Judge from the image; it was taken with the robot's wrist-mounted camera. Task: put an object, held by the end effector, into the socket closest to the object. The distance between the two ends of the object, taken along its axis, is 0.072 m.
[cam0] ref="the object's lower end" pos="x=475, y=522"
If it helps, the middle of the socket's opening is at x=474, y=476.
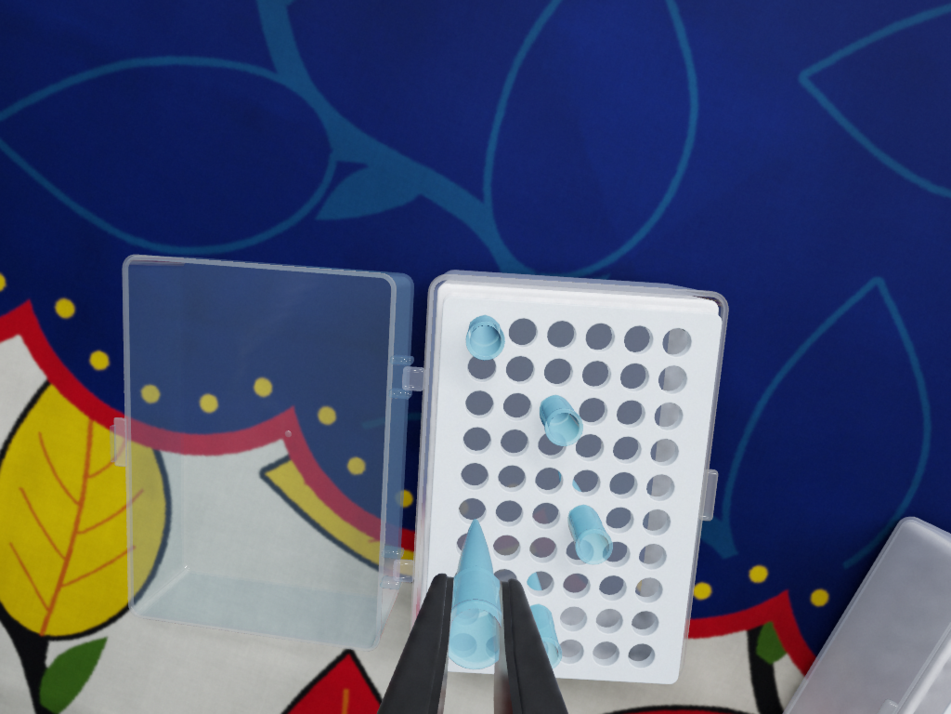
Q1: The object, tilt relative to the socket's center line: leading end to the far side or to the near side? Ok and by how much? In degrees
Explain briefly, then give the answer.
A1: Leading end at x=475, y=522
50 mm back along its center line: x=475, y=588
If it were straight, that would be at x=475, y=635
The difference has a component of 45.3 px to the near side
At about 5.37 px/mm, that's 45.3 / 5.37 = 8.4 mm
Its back end leans asin(8.4 / 50) = 10° that way, so its leading end points to the far side
Final answer: Far side, 10°
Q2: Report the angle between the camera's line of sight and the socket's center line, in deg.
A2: 19°
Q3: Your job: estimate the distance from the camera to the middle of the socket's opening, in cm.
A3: 21.2 cm
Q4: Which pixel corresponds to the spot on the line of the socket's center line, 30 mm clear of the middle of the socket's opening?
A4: x=474, y=517
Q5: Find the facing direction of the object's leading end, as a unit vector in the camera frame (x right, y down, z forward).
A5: [0.00, 0.00, 1.00]
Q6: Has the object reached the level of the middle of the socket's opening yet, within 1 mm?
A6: No
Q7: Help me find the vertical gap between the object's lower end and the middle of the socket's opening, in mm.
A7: 32.6 mm
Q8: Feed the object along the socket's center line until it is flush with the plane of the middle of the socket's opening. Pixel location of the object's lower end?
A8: x=475, y=476
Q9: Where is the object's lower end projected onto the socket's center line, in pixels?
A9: x=474, y=522
